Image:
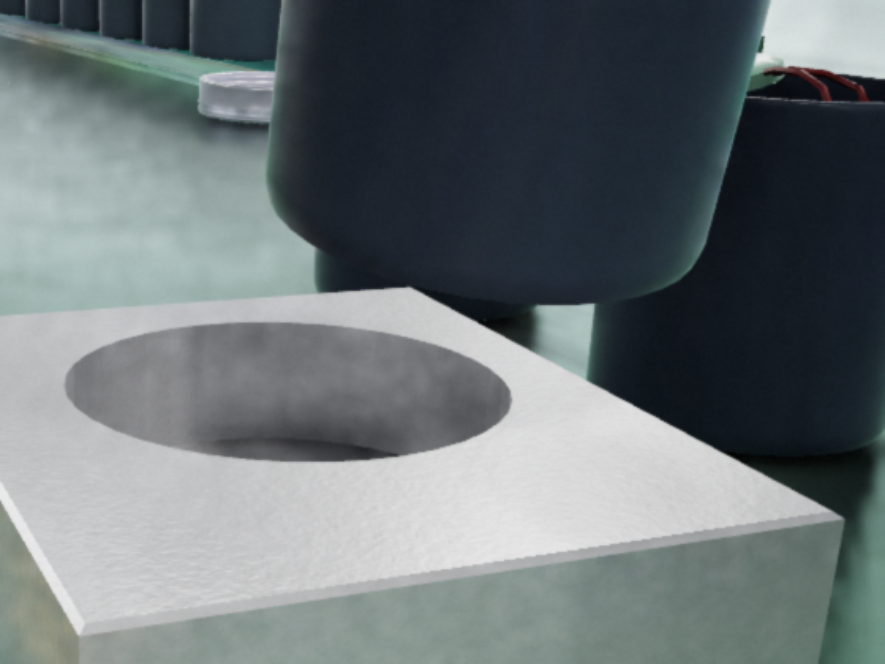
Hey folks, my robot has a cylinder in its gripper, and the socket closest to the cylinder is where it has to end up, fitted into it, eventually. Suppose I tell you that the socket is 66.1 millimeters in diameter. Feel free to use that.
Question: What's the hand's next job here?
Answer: Swing the cylinder's tail end 5° left and 10° away from the camera, pivoting on its bottom. Shift the cylinder 26 mm left and 3 mm towards the camera. Then slide it straight in.
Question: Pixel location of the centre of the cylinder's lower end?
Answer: (479, 216)
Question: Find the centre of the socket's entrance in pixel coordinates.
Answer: (288, 382)
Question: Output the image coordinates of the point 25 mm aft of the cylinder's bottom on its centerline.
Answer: (511, 42)
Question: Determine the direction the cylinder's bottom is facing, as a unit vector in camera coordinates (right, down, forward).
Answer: [-0.10, 0.85, 0.52]
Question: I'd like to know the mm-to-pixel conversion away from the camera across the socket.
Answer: 2.1
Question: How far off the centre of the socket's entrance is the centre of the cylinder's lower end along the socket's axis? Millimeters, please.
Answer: 26 mm
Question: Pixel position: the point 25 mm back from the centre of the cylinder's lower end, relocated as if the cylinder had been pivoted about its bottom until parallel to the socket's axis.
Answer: (495, 35)
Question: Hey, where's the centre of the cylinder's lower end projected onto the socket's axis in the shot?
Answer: (294, 211)
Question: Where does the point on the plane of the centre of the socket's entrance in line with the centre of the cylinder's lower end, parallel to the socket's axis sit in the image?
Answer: (465, 385)
